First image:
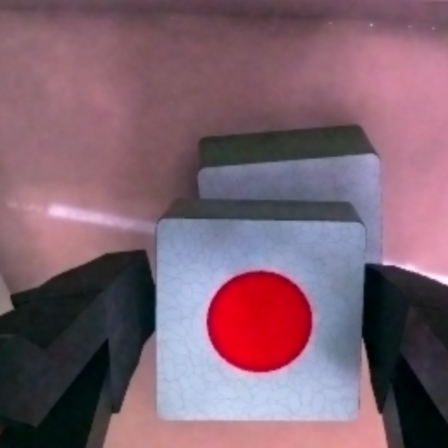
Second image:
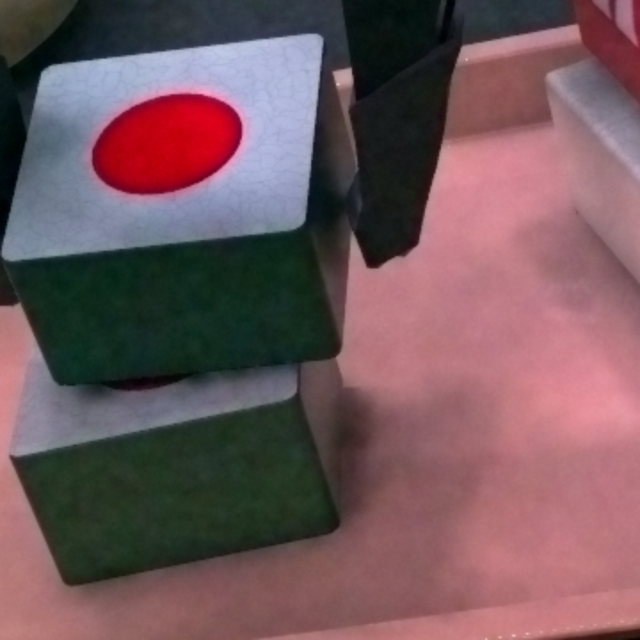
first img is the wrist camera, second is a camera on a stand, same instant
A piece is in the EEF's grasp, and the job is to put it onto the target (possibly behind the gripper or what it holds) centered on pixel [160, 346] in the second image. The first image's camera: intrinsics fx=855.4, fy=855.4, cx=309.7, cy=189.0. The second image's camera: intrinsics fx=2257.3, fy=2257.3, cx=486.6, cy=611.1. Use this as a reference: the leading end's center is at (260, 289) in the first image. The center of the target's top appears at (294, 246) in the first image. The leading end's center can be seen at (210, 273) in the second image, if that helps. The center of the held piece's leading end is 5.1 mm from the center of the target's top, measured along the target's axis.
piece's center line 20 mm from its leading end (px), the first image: (259, 320)
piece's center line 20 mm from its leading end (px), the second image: (169, 150)

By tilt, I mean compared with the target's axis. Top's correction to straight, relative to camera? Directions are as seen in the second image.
12° away from the camera.

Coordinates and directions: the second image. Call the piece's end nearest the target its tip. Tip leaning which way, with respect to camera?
Away from the camera.

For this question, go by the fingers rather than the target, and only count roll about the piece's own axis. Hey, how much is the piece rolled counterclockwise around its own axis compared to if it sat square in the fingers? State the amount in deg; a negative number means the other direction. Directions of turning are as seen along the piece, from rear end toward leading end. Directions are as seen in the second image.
0
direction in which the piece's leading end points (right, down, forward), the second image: [0.15, 0.63, 0.76]
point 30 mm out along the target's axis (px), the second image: (84, 135)
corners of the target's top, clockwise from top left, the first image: (194, 167), (381, 151), (385, 317), (212, 334)
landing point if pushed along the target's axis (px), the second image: (221, 306)
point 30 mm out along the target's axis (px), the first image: (310, 318)

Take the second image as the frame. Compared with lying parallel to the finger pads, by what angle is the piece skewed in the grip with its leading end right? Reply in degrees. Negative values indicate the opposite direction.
0
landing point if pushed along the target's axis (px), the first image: (259, 278)

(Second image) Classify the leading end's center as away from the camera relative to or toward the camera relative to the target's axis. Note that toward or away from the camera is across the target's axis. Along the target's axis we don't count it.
away
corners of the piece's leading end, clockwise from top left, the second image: (89, 193), (359, 163), (343, 361), (51, 390)

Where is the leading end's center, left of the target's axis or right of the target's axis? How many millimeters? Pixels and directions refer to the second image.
right, 9.0 mm

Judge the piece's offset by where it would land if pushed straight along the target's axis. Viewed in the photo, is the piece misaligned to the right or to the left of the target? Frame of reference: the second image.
Right
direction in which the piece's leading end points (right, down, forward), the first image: [-0.05, -0.15, 0.99]
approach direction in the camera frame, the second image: [0.21, 0.76, 0.61]

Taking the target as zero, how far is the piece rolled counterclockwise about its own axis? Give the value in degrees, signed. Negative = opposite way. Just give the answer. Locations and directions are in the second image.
-6
